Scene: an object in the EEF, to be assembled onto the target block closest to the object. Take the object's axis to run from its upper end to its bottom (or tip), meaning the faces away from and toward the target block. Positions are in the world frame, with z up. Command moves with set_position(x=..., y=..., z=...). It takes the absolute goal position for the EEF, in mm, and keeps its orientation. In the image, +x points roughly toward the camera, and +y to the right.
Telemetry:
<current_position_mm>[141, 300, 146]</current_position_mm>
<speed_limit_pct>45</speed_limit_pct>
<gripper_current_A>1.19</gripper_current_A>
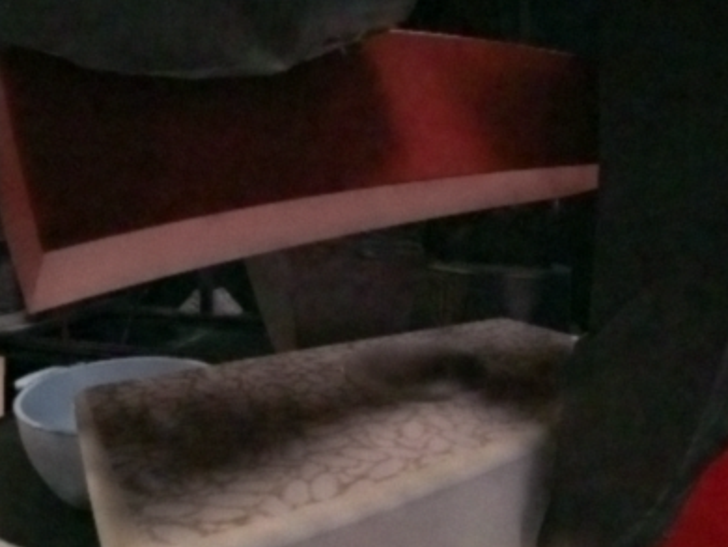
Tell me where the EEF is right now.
[141, 300, 146]
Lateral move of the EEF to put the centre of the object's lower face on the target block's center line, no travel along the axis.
set_position(x=136, y=298, z=146)
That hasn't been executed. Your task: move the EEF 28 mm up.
set_position(x=141, y=300, z=174)
